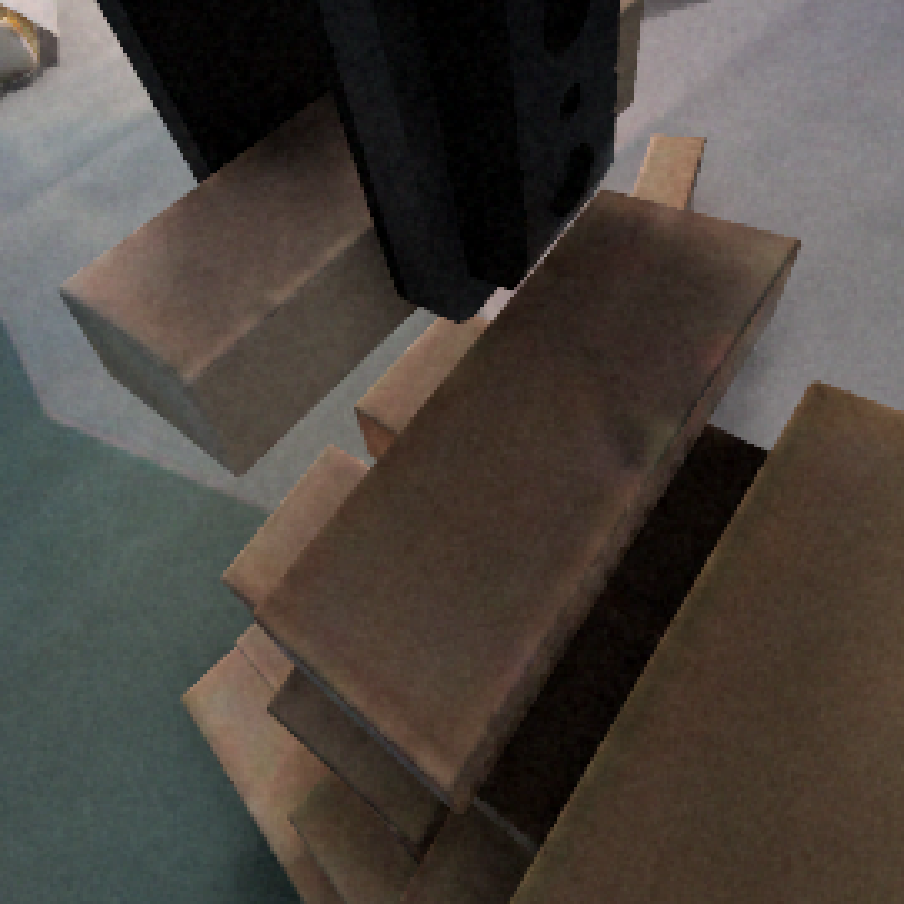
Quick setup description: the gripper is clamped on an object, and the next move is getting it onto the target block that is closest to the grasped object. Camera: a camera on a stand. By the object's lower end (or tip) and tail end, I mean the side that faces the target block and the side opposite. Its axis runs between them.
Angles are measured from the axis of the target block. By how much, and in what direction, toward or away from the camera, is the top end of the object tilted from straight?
5° away from the camera

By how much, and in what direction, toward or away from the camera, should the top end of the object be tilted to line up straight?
5° toward the camera

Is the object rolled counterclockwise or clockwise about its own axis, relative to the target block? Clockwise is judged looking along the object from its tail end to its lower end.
clockwise

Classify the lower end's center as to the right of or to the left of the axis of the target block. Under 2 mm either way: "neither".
left

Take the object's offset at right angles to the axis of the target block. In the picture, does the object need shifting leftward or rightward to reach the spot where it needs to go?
It needs shifting rightward.

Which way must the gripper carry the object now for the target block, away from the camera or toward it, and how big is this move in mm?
Toward the camera, 22.4 mm.

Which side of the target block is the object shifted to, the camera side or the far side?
The far side, 22.4 mm.

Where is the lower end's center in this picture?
[388, 231]

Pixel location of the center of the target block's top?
[544, 413]

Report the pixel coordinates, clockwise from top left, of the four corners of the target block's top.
[599, 182], [810, 236], [451, 806], [242, 614]

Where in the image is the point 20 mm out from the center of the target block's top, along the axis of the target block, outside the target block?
[548, 292]

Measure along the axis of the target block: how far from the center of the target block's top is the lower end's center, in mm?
10.2 mm

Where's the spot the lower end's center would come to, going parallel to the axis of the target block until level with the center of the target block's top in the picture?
[399, 286]
